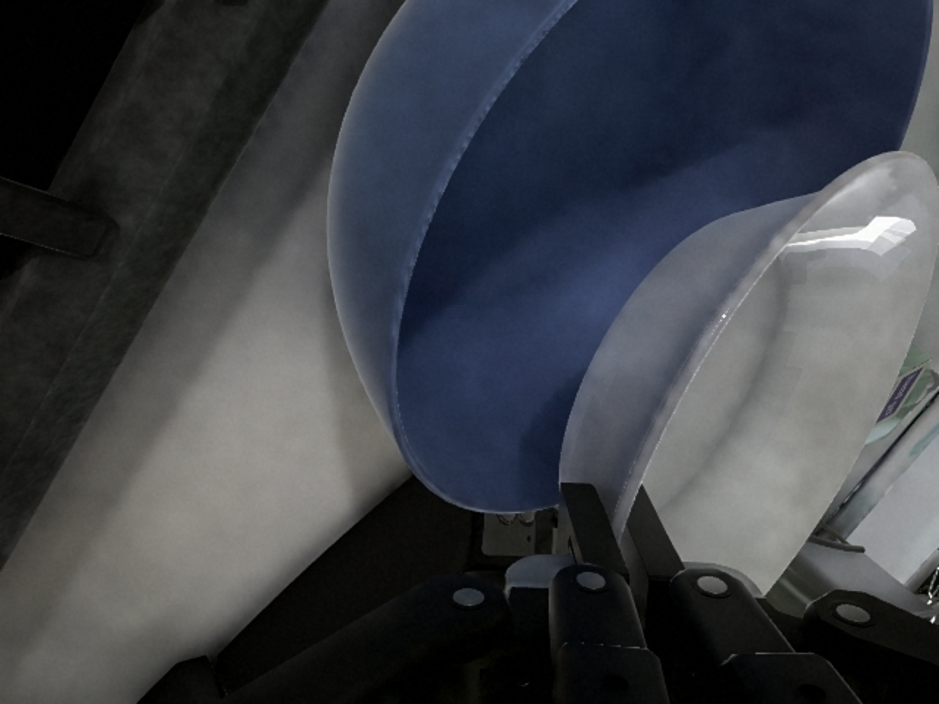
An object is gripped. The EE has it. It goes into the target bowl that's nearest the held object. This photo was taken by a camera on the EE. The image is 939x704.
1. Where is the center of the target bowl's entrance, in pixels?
(684, 252)
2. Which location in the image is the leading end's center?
(671, 382)
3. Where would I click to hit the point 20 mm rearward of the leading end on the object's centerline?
(739, 418)
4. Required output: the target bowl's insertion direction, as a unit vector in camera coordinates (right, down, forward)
[-0.58, -0.56, 0.59]
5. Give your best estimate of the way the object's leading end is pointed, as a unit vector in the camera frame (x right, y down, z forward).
[-0.68, -0.42, 0.60]
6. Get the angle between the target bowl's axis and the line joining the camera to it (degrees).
61.0
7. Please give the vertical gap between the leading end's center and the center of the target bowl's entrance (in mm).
11.7
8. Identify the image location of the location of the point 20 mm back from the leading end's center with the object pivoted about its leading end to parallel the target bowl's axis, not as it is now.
(730, 430)
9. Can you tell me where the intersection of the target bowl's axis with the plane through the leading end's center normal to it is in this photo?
(721, 276)
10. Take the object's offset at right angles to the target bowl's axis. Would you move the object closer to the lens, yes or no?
Yes
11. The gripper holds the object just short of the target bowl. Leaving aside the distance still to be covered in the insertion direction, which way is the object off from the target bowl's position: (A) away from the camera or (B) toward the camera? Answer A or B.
A
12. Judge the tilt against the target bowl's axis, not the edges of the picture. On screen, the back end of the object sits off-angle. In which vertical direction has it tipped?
Up
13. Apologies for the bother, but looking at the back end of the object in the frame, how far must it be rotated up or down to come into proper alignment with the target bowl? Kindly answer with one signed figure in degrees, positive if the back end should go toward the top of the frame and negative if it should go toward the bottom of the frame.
-10.3°
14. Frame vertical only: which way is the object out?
Toward the bottom
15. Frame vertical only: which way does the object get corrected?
Toward the top
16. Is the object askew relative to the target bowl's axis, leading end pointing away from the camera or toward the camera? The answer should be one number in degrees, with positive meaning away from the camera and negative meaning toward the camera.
-0.5
